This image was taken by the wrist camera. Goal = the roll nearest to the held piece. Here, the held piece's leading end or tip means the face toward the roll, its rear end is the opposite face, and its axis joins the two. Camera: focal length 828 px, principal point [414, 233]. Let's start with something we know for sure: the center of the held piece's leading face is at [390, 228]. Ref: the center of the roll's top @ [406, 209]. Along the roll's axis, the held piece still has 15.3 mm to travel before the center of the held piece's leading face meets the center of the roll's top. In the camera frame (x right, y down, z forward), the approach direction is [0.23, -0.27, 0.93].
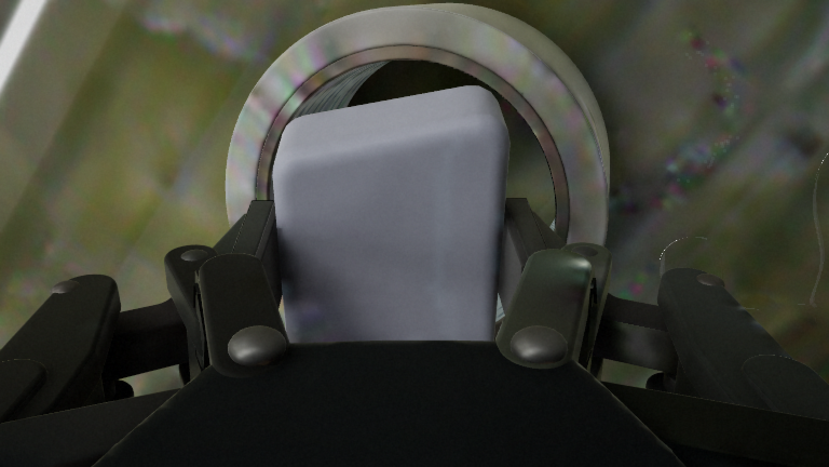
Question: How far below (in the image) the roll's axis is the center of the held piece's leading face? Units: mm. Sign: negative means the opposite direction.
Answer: +0.6
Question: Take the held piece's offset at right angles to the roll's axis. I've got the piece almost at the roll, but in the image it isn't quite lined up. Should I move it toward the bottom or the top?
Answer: top
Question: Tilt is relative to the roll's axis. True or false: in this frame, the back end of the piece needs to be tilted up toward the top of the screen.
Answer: True
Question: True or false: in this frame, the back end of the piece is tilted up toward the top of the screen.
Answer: False
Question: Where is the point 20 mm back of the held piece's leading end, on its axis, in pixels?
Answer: [391, 273]
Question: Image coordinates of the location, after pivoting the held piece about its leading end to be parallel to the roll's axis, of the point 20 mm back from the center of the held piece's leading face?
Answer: [367, 253]
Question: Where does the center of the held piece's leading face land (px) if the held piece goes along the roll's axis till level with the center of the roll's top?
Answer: [406, 212]
